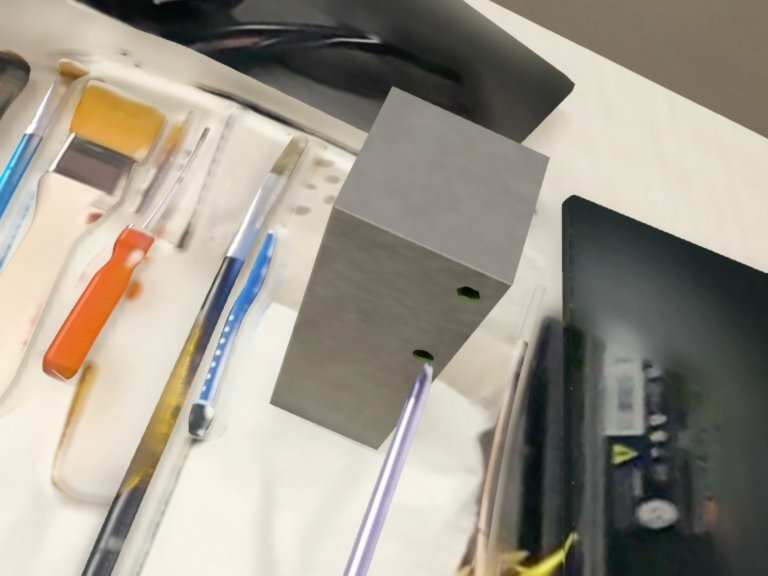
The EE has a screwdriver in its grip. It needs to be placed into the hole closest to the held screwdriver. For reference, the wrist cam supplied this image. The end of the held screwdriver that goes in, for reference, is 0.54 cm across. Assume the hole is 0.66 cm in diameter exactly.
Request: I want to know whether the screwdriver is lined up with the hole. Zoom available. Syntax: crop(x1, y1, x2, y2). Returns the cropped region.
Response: crop(350, 330, 510, 490)
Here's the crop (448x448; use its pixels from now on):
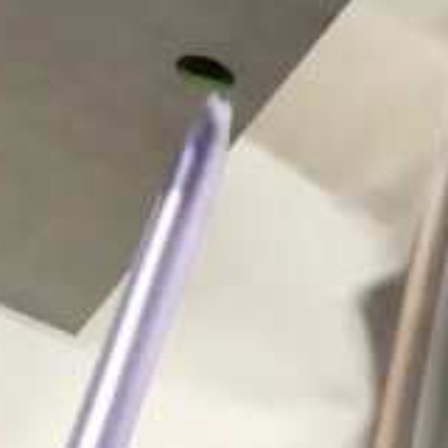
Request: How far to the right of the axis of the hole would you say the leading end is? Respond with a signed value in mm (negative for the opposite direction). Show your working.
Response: Leading end at (222, 98), hole at (205, 73)
Gap along the axis ≈ 4.1 mm
Pushed straight in, it lands at (233, 64)
Its miss has a component of 23.6 px to the right
Scale that way ≈ 9.59 px/mm
Offset = 23.6 / 9.59 = 2.5 mm
Final answer: 2.5
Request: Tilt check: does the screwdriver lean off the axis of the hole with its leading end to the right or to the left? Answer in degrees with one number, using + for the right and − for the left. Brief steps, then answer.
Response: Leading end at (222, 98)
30 mm back along its center line: (127, 362)
If it were straight, that would be at (130, 363)
The difference has a component of 2.9 px to the left
At about 10.59 px/mm, that's 2.9 / 10.59 = 0.3 mm
Its rear end leans asin(0.3 / 30) = 1° that way, so its leading end points to the right
Final answer: 1
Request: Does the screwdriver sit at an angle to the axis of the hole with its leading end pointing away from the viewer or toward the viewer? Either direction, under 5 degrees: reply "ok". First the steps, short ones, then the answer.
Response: If it were straight, the screwdriver would be seen about 62° from end-on
It's seen about 62° from end-on
Its rear end leans 62 - 62 = 0°
Final answer: ok
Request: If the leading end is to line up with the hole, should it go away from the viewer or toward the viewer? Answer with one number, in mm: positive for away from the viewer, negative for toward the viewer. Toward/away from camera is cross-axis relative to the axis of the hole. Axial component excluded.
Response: 3.7
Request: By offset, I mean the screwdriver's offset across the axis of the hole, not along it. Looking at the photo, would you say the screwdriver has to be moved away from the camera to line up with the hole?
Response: Yes
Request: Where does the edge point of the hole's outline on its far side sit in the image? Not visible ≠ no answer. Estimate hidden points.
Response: (200, 87)
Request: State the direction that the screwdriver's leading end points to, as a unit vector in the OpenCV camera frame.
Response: [0.33, -0.78, 0.53]
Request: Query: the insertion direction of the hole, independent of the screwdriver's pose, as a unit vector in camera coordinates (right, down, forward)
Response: [0.32, -0.78, 0.53]
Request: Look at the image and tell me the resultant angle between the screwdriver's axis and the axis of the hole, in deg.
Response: 1
